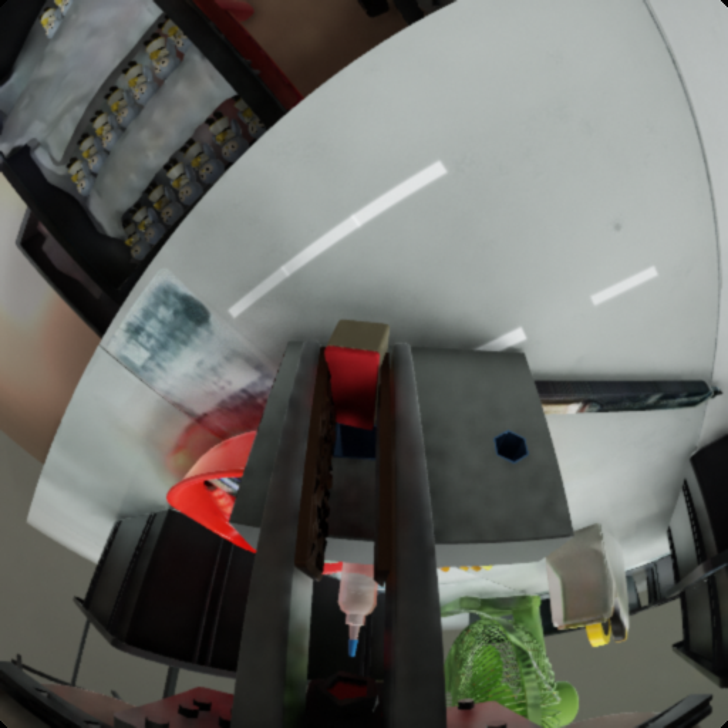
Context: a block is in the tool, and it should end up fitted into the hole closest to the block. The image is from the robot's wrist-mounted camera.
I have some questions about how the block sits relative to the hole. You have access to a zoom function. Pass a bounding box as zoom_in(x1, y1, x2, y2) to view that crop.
zoom_in(240, 260, 460, 480)
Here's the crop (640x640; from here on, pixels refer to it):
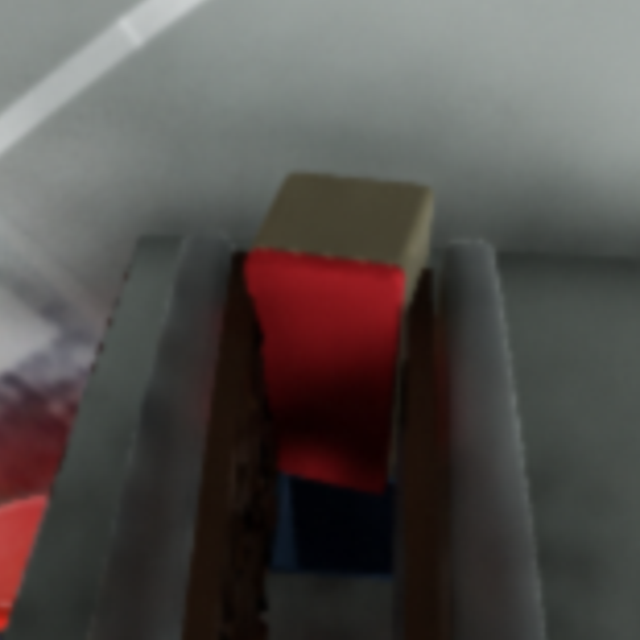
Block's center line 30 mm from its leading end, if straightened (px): [334, 205]
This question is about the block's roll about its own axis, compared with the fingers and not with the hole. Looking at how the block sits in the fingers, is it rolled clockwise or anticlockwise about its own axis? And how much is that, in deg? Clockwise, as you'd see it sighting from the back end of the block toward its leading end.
Clockwise, 15 degrees
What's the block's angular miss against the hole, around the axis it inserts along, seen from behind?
12 degrees clockwise
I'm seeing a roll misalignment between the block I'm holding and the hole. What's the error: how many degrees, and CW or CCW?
12° CW
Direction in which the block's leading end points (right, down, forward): [0.01, 0.61, 0.80]
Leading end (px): [342, 445]
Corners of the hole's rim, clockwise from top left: [286, 476], [412, 484], [406, 576], [271, 566]
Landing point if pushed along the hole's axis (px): [344, 498]
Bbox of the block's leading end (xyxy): [274, 393, 409, 500]
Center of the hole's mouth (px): [343, 524]
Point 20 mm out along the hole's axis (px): [338, 399]
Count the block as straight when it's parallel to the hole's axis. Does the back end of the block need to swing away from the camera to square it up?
Yes
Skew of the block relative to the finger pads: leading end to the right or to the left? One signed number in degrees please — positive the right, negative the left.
1
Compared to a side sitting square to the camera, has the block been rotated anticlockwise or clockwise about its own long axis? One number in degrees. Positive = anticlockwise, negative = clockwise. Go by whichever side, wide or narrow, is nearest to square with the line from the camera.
-19
